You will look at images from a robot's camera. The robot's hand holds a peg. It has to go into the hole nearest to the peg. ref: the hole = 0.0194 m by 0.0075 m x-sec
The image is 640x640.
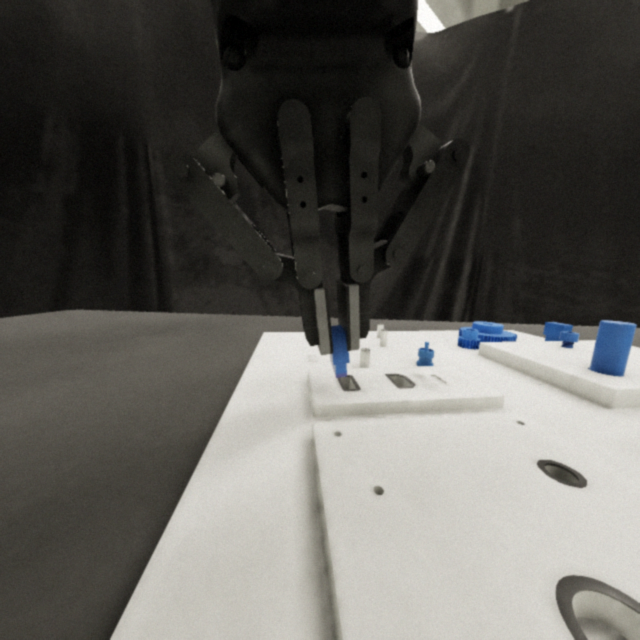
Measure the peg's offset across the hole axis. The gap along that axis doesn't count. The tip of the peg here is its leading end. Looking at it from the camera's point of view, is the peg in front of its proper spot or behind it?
front

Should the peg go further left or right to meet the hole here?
right

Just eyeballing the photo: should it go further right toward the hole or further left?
It should go further right.

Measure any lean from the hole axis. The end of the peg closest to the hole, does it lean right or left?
It leans right.

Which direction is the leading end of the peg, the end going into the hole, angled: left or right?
right

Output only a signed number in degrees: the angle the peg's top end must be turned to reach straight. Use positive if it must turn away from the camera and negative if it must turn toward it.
15
